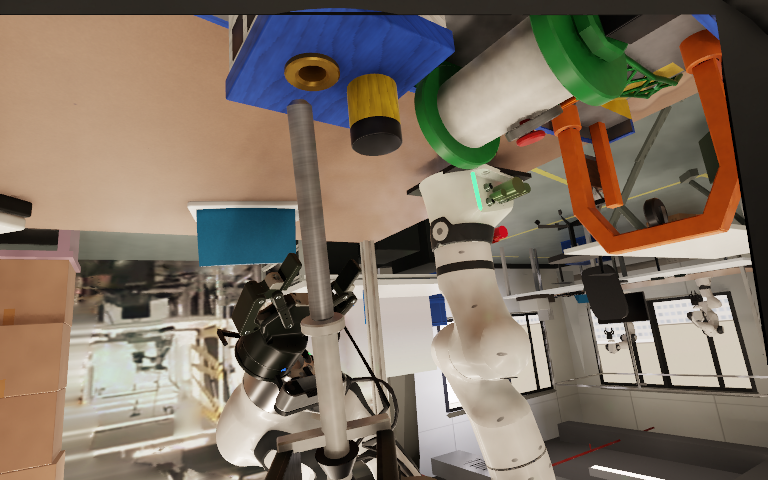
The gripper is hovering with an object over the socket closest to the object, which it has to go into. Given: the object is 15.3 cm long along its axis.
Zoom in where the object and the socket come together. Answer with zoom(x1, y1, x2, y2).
zoom(250, 40, 380, 170)
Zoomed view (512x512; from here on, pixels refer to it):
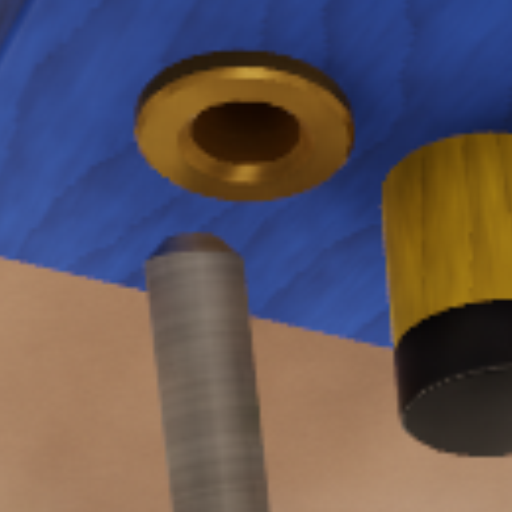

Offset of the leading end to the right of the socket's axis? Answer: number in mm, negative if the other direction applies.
-4.8

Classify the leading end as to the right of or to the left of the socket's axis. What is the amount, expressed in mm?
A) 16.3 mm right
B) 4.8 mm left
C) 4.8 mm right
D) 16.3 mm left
B

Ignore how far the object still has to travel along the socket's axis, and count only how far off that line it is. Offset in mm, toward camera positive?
-6.2 mm

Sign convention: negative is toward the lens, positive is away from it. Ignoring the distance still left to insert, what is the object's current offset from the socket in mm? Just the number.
6.2

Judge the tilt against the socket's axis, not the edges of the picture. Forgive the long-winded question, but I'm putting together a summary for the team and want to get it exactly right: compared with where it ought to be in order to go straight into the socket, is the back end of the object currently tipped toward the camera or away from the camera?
Away

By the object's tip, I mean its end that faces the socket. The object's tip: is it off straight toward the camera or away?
Toward, by 20°.

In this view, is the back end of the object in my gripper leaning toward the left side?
No

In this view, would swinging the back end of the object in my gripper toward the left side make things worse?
No

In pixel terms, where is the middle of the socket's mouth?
[246, 143]

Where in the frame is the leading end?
[191, 238]

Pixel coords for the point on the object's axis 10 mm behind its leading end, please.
[205, 364]

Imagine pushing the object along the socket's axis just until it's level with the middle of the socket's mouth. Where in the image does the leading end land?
[188, 188]

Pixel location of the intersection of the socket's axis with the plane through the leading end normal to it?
[249, 194]
